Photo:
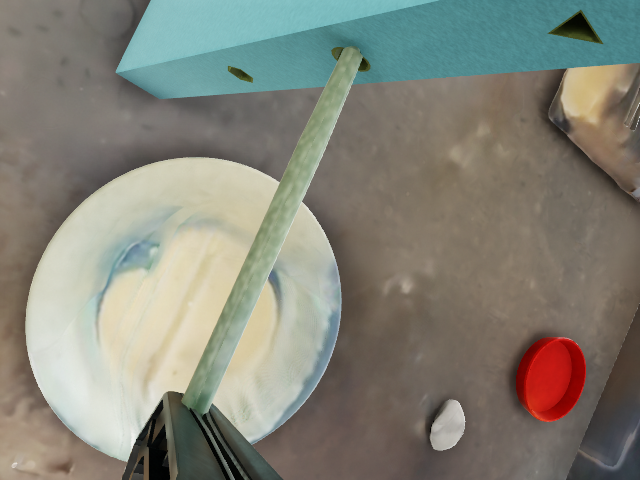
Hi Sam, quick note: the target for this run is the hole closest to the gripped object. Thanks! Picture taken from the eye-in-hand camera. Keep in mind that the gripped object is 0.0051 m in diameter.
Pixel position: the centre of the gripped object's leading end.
[355, 48]
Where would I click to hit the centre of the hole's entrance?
[350, 59]
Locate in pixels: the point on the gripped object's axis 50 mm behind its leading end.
[247, 289]
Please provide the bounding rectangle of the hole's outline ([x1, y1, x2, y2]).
[333, 48, 367, 70]
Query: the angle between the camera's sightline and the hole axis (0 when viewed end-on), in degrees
67°
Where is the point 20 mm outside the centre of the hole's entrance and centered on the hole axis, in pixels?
[310, 148]
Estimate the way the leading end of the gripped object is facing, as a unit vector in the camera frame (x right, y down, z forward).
[0.40, -0.91, 0.08]
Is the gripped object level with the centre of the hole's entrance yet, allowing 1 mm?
Yes
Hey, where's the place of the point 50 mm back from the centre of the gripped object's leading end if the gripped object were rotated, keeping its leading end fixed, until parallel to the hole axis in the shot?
[246, 289]
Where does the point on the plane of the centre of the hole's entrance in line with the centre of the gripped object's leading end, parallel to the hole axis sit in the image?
[355, 47]
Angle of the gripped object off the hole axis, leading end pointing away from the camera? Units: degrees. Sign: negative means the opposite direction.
-1
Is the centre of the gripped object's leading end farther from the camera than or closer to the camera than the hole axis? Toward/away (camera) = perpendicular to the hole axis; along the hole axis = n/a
Closer
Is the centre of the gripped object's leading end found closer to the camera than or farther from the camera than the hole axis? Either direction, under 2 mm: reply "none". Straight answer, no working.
Closer
